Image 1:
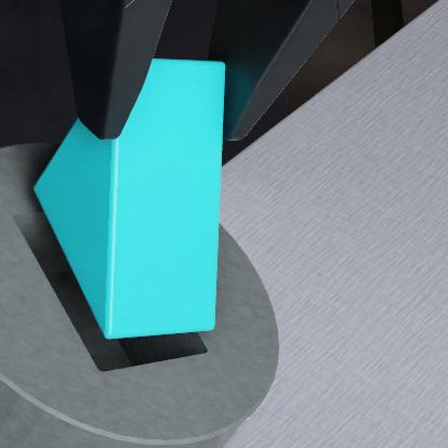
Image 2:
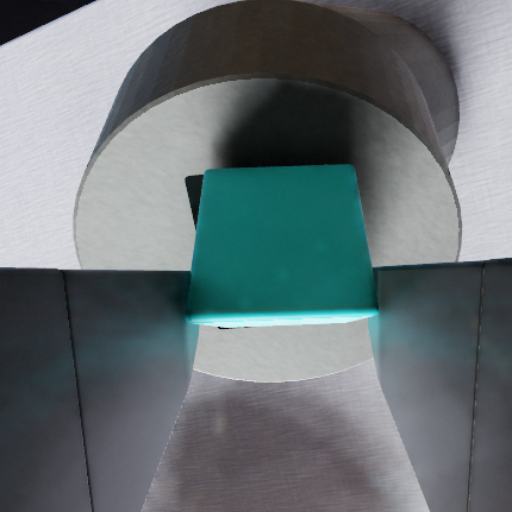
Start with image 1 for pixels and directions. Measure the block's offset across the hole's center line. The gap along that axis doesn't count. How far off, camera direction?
4.7 mm too far from the camera.
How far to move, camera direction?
4.7 mm toward the camera.
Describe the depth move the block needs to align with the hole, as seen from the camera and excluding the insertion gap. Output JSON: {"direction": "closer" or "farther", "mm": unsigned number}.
{"direction": "closer", "mm": 4.7}
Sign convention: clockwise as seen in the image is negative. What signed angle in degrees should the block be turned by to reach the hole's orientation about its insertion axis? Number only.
3.9
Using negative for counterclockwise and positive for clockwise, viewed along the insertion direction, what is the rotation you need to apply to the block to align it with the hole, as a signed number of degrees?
-3.9°
